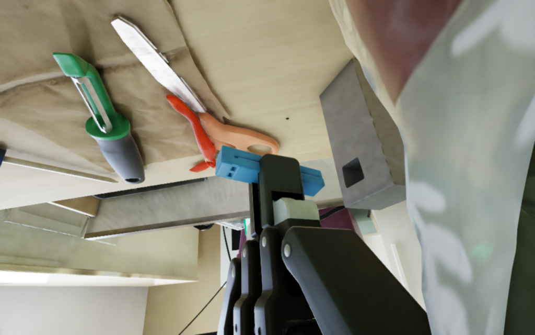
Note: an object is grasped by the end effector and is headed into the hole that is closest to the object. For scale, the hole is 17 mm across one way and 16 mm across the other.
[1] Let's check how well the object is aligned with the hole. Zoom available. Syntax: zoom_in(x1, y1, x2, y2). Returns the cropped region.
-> zoom_in(300, 110, 430, 240)
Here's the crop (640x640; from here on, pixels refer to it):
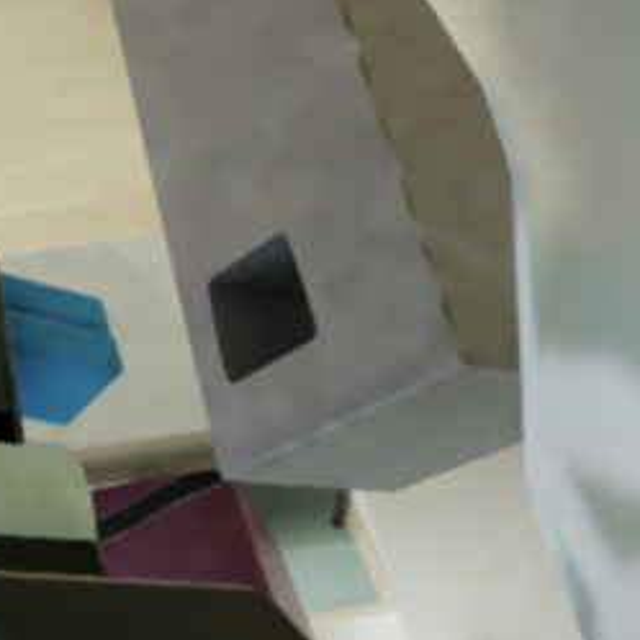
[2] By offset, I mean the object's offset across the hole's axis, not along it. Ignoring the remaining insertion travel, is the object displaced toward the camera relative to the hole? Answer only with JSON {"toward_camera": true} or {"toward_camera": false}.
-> {"toward_camera": true}
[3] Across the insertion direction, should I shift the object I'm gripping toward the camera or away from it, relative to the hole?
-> I should shift it away from the camera.
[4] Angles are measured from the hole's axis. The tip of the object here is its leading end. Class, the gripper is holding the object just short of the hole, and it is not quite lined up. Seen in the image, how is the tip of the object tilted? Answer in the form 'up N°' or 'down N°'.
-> down 5.0°
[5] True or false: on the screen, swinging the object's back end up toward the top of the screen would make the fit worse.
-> True
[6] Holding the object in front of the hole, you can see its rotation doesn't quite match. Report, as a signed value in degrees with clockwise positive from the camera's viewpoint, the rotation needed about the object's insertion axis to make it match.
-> +11.7 degrees
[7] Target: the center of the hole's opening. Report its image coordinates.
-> (257, 308)
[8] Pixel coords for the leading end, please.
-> (90, 363)
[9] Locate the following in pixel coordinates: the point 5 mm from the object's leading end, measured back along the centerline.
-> (55, 355)
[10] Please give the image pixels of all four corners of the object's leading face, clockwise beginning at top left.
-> (110, 295), (132, 372), (71, 431), (53, 355)
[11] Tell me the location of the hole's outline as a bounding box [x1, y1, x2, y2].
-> [203, 227, 318, 387]
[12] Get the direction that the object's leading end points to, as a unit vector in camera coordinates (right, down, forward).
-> [0.91, 0.21, 0.37]
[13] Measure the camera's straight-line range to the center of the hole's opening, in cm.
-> 17.2 cm
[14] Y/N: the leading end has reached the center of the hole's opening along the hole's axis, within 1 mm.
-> no
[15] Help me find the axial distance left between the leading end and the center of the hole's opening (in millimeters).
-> 30.9
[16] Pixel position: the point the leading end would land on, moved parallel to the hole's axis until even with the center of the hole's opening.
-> (287, 386)
